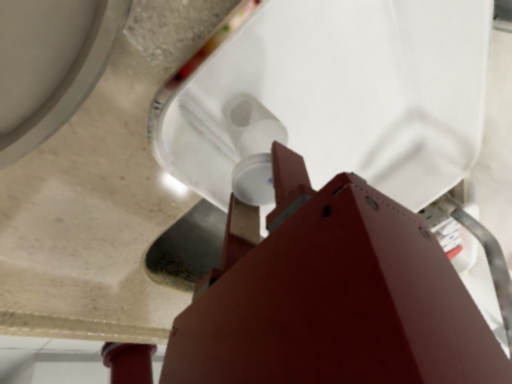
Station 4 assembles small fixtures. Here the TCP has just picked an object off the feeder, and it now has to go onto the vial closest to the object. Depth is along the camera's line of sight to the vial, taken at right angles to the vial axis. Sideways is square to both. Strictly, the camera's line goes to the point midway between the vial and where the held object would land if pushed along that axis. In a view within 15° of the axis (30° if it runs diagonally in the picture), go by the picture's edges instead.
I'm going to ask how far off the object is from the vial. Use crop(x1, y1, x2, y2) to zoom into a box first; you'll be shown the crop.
crop(200, 90, 350, 240)
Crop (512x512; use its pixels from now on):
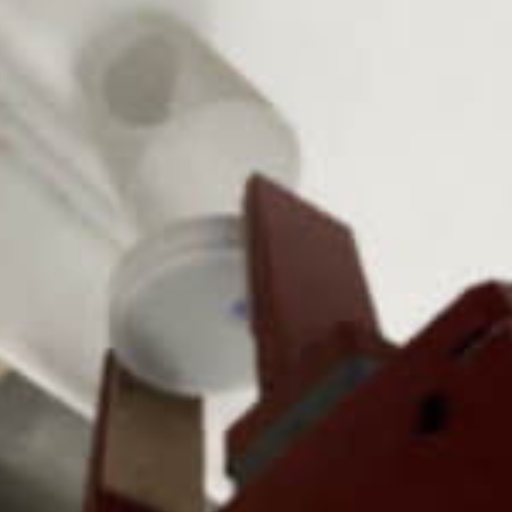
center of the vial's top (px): (218, 187)
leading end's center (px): (211, 297)
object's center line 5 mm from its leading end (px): (214, 314)
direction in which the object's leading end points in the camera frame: [-0.08, -0.73, 0.68]
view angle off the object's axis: 44 degrees
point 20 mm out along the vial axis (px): (256, 239)
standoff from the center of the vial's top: 17 mm
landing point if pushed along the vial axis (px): (182, 250)
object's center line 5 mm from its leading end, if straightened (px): (220, 311)

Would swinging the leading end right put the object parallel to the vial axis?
no

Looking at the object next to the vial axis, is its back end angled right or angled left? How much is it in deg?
left, 16 degrees

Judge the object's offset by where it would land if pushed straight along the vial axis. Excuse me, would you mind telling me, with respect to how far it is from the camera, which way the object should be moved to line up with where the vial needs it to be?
Nearer the camera

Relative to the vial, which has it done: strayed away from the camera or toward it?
away

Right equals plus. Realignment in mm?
14 mm

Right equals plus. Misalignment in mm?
-14 mm
